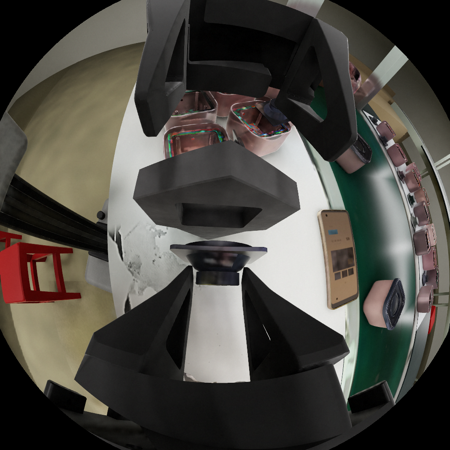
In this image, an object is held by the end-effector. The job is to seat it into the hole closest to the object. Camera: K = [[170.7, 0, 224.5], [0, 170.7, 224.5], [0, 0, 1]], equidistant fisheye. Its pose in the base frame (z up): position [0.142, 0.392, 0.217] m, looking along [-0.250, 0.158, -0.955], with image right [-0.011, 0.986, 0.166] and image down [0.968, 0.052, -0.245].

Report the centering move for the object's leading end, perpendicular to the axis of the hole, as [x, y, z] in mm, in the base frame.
[0.0, -1.7, -5.6]
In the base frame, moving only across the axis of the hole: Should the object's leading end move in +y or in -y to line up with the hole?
-y
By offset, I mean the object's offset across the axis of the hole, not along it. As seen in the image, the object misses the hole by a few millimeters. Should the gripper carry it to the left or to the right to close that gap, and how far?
To the left, 2.4 mm
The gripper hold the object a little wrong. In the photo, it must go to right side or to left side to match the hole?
Left side
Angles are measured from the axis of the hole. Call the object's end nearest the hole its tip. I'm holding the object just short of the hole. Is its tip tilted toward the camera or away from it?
Away from the camera.
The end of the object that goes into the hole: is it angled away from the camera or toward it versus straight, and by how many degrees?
Away from the camera, 6°
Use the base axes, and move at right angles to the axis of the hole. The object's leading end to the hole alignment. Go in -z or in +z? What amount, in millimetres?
Unclear from this view: somewhere between 10.0 mm -z and 1.0 mm +z. A closer look or another angle would help.
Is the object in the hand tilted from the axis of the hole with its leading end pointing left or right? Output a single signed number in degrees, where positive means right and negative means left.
1
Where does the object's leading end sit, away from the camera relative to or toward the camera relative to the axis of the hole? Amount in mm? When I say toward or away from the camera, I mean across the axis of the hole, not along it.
Unclear from this view: somewhere between 7.0 mm toward and 4.0 mm away. I'd look again from closer, or from another side.
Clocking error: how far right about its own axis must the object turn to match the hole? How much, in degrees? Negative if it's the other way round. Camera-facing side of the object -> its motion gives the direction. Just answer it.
6
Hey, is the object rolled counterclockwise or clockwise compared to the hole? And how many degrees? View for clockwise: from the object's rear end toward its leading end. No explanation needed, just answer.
counterclockwise, 6 degrees
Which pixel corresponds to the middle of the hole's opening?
(215, 218)
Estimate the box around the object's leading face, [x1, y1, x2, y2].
[183, 238, 253, 254]
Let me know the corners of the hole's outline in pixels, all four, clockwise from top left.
(173, 202), (264, 208), (242, 228), (181, 225)
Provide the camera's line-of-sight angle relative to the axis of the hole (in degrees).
73 degrees
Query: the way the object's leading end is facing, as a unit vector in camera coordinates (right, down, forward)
[0.02, -0.94, 0.35]
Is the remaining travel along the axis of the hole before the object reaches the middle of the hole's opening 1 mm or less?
no
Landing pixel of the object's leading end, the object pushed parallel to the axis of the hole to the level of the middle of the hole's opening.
(219, 216)
